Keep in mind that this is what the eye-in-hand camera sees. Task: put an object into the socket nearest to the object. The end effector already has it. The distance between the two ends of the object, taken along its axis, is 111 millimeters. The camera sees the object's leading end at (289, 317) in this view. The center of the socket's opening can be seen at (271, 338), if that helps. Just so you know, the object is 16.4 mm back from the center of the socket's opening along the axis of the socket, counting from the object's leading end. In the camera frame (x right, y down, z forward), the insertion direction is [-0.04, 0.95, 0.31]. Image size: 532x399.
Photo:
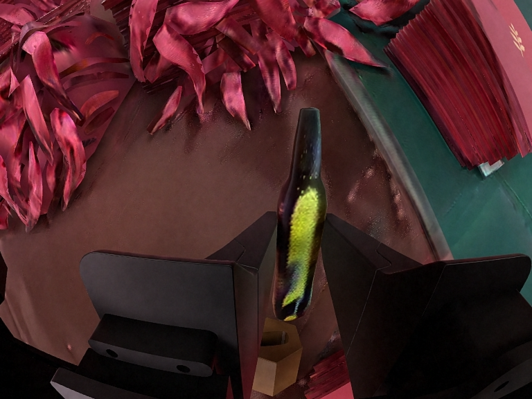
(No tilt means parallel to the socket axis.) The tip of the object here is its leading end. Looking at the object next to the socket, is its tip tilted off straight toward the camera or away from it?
Its tip is tilted off away from the camera.
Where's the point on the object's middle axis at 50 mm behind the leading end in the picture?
(297, 253)
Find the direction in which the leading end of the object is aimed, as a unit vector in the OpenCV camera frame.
[-0.01, 0.84, 0.54]
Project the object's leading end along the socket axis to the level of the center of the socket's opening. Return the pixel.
(286, 336)
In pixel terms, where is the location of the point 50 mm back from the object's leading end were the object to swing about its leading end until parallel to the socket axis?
(298, 237)
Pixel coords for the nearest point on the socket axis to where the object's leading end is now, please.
(273, 318)
